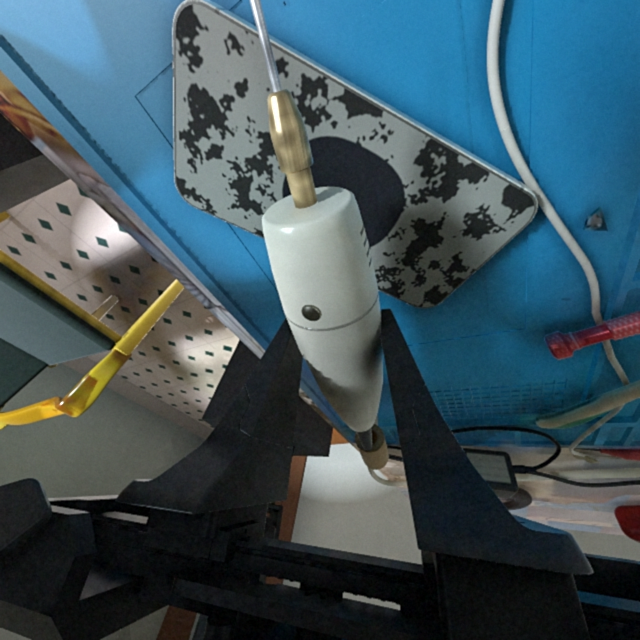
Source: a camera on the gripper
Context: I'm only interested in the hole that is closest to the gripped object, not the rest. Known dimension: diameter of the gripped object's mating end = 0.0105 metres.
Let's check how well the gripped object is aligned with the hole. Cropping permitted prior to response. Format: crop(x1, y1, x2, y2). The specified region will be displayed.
crop(320, 400, 420, 500)
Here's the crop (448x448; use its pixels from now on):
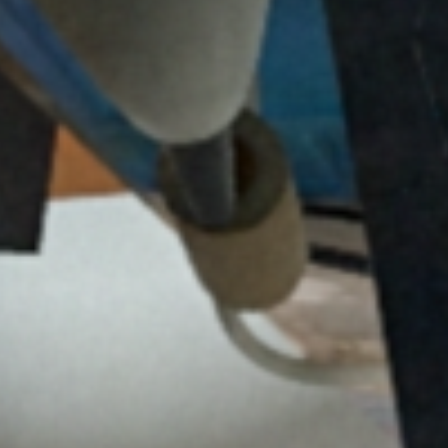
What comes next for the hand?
Tilt the gripped object's back end 2 degrees left and 2 degrees towards the camera, pivoting on its leading end. Move the gripped object 3.2 mm right and 6.8 mm away from the camera. Then guide it straight in.
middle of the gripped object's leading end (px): (213, 209)
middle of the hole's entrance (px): (221, 166)
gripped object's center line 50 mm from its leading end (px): (172, 44)
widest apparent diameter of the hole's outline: 74 px
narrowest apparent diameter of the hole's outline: 71 px
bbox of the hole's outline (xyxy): [185, 130, 257, 203]
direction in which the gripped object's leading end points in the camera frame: [0.22, 0.72, 0.65]
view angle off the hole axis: 22 degrees
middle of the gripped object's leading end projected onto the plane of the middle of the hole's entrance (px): (215, 214)
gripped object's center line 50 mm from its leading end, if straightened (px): (163, 61)
